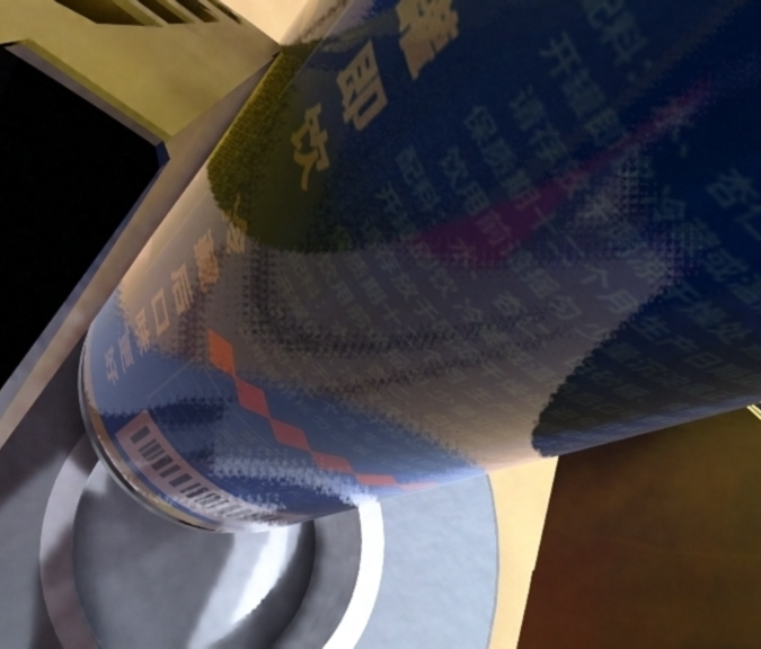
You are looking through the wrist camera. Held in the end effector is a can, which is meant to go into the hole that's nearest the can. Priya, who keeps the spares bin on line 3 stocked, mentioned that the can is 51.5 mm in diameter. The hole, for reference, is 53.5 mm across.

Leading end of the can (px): (224, 387)
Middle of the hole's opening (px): (226, 539)
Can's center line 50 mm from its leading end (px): (366, 289)
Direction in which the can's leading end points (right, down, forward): [-0.49, 0.31, 0.82]
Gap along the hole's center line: 10 mm
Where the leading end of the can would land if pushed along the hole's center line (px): (209, 397)
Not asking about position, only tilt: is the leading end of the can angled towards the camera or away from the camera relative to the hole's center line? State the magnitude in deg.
Towards, 6°
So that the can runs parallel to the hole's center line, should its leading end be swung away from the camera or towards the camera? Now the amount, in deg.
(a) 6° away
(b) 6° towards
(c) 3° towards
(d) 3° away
a
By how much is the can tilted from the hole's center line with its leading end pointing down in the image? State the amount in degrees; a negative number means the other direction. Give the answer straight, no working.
2
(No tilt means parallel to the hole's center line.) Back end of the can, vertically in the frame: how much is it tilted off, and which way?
2°, up
